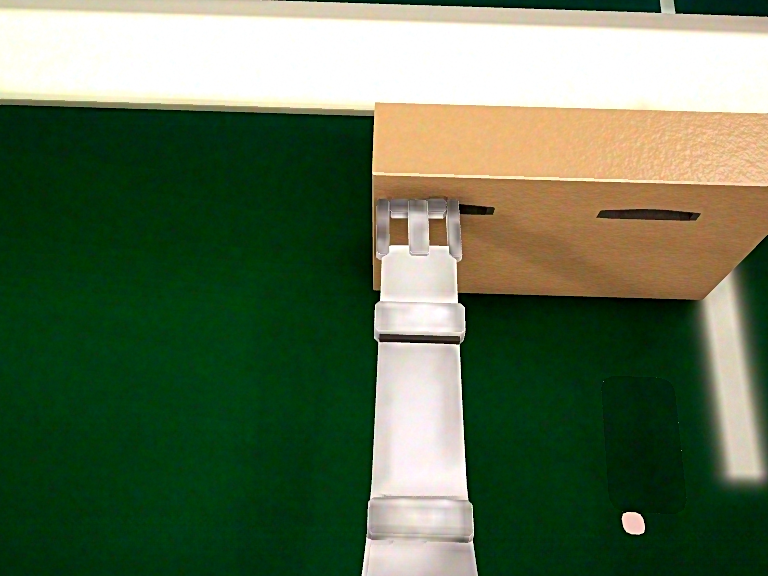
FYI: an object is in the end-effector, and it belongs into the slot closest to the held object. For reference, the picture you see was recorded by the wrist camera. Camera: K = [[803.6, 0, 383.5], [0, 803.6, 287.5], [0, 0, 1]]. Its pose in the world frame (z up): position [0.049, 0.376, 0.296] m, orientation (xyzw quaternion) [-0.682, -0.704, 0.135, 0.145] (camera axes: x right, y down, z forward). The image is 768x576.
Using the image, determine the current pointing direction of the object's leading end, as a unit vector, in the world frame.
[-0.98, 0.02, -0.18]
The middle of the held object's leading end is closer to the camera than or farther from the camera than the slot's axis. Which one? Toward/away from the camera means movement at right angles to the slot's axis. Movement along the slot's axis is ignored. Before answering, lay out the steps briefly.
Leading end at [418, 198], slot at [444, 208]
Gap along the axis ≈ 1.8 mm
Pushed straight in, it lands at [418, 192]
Its miss has a component of 16.1 px closer to the camera
Scale that way ≈ 1.92 px/mm
Offset = 16.1 / 1.92 = 8.4 mm
=> closer
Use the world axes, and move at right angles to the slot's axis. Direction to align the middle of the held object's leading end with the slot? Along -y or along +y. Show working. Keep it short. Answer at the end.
Move right ≈ 6.6 mm, along [0.00, 1.00, 0.07]
Move farther from the camera ≈ 8.4 mm, along [0.00, 0.07, -1.00]
y: 6.6 × 1.0 + 8.4 × 0.07 = 7.2 mm
=> +y
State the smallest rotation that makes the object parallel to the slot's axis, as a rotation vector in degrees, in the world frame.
[0, 10, 1]
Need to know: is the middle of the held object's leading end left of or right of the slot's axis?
left
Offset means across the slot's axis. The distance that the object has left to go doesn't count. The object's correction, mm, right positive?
6.6 mm
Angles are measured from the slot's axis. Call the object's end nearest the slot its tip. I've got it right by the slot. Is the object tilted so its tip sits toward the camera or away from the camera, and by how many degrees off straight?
Tip away from the camera, 10°
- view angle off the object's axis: 50 degrees
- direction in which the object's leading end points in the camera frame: [0.04, -0.84, 0.55]
